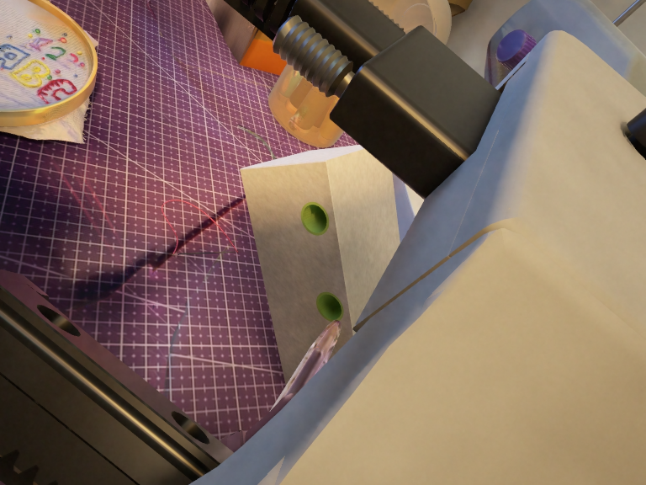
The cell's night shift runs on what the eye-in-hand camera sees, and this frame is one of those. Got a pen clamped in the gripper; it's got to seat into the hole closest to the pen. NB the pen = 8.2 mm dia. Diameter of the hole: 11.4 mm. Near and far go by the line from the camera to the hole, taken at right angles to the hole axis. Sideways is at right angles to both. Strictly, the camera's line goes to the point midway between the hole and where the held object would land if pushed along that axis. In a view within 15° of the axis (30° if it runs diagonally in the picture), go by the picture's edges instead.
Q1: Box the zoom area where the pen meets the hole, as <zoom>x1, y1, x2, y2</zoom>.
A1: <zoom>270, 270, 400, 400</zoom>
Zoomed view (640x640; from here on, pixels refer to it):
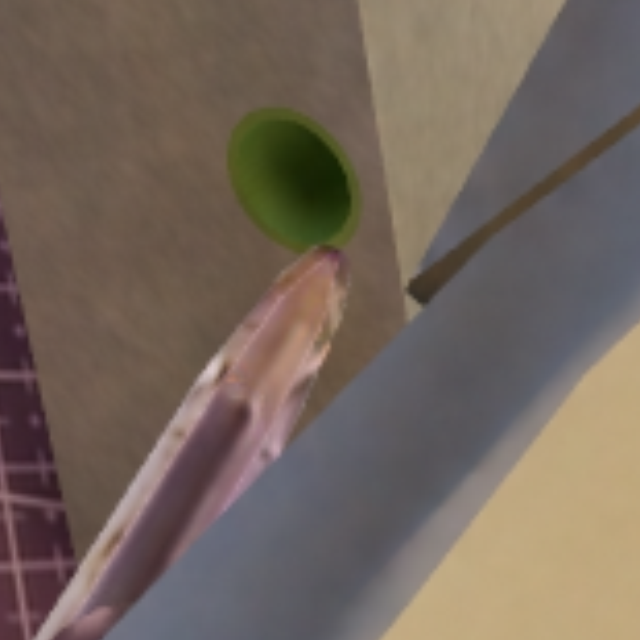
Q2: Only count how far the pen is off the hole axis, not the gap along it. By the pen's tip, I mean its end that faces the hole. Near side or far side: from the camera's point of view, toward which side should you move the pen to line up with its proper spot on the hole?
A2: Far side
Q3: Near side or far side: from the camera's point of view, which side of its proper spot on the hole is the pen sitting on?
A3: Near side
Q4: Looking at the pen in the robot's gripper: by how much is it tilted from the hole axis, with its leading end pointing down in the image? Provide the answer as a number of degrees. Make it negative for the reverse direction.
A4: -15
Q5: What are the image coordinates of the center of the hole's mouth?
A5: (293, 181)
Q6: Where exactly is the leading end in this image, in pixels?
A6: (337, 251)
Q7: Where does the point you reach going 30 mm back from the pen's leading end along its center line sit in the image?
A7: (165, 538)
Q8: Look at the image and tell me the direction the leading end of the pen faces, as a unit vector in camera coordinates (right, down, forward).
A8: [0.44, -0.56, 0.71]
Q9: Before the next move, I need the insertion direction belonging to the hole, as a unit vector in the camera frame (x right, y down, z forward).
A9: [0.56, -0.31, 0.76]
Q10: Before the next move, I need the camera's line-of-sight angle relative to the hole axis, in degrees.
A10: 44 degrees
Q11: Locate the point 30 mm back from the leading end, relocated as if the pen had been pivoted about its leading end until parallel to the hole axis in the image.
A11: (110, 443)
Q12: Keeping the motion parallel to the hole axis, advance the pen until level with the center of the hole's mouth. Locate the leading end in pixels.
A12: (358, 233)
